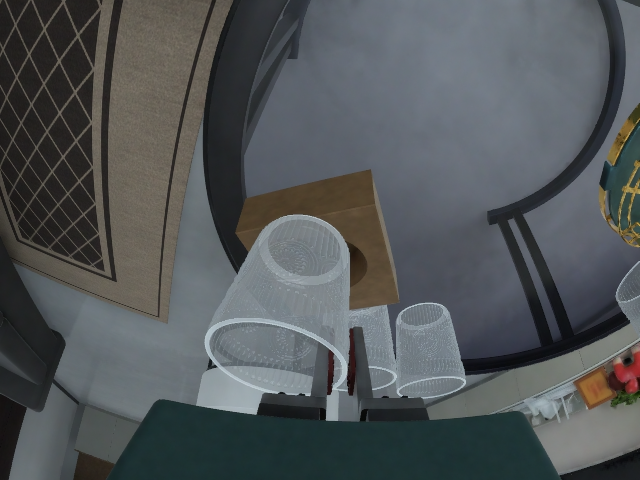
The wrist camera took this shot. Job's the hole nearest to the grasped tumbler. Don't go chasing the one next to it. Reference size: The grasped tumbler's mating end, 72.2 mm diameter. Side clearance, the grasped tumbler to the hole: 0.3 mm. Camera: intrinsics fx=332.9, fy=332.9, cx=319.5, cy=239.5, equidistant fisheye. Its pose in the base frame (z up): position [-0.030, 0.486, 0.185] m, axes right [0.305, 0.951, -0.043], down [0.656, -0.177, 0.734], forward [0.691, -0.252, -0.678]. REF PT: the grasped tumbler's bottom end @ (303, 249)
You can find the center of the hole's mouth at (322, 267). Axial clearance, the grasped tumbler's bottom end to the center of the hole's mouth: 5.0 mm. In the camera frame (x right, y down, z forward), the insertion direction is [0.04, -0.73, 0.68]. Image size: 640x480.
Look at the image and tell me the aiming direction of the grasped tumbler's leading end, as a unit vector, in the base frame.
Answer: [0.17, 0.04, -0.98]
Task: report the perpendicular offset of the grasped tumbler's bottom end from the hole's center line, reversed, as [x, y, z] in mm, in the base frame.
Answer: [29.5, 4.5, 0.0]
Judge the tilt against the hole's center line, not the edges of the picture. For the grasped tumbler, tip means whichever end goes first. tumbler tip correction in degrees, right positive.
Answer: -5.7
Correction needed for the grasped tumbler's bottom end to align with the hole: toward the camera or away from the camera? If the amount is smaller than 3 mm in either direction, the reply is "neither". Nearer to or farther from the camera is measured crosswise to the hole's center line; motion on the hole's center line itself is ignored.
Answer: away
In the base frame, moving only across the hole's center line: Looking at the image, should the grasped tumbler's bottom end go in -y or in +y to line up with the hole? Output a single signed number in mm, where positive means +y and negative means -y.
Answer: +5
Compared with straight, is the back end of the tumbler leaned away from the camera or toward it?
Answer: Toward the camera
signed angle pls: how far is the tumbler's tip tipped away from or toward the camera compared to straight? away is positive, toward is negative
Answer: +8.5°
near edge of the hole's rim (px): (325, 236)
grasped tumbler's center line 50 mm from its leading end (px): (290, 300)
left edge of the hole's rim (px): (276, 264)
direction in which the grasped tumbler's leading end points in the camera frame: [0.13, -0.62, 0.78]
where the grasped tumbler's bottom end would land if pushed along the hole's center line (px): (304, 244)
